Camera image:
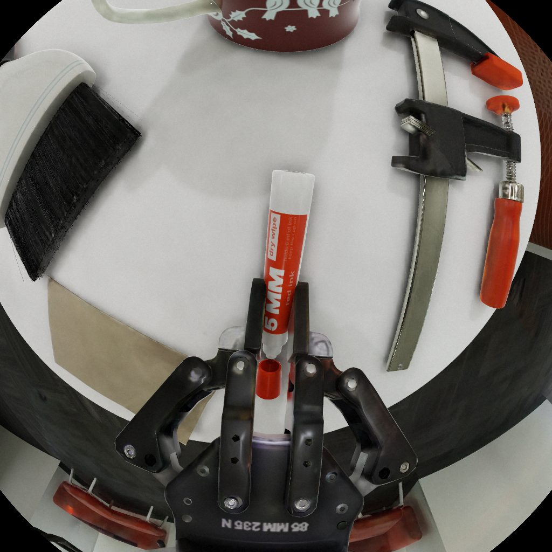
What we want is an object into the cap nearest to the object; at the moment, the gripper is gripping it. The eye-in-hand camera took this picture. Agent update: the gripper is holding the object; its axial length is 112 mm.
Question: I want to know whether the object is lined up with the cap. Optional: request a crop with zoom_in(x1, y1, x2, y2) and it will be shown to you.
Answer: zoom_in(230, 300, 330, 400)
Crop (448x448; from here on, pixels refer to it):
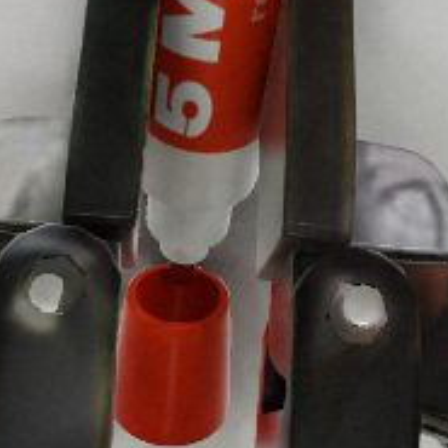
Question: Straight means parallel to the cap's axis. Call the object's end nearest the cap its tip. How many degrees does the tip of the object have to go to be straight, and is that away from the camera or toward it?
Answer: 8°, toward the camera
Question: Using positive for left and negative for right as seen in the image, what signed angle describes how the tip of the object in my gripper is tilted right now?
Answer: 2°
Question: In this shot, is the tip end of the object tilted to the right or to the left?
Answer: It's tilted to the left.
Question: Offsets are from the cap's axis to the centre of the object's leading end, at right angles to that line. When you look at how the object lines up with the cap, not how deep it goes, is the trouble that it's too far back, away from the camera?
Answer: Yes
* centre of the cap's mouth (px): (178,294)
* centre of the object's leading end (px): (180,278)
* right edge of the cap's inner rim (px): (220,298)
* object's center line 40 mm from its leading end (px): (209,55)
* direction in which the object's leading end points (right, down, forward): [-0.10, 0.88, 0.46]
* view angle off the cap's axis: 49 degrees
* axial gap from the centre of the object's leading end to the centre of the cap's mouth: 2 mm
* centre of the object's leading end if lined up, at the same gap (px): (179,286)
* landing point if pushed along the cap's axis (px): (179,287)
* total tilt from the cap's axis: 8 degrees
